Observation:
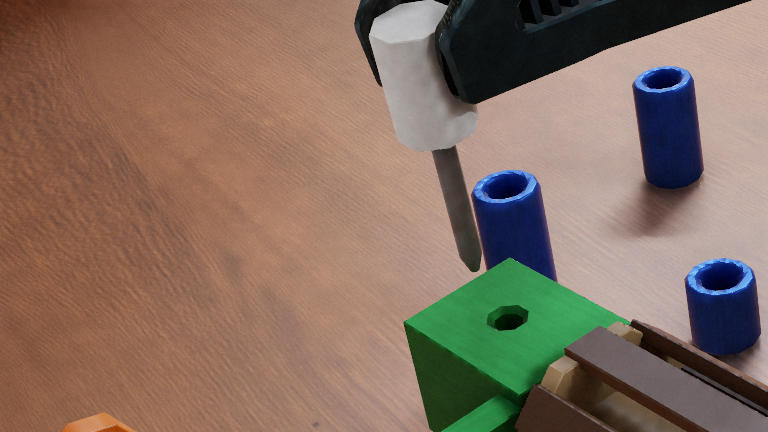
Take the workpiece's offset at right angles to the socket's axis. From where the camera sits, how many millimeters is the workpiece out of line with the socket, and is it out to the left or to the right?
4.2 mm, to the left

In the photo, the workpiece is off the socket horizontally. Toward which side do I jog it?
The right side

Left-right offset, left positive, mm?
4.2 mm

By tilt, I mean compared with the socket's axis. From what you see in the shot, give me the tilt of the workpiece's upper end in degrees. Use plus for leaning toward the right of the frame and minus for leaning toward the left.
-2°

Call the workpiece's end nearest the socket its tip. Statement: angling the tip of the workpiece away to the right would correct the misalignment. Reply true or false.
false

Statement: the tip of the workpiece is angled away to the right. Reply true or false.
true

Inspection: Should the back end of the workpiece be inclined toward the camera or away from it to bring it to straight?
The back end should be inclined 3° away from the camera.

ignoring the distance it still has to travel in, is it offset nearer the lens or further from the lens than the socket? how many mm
nearer the lens, 1.3 mm
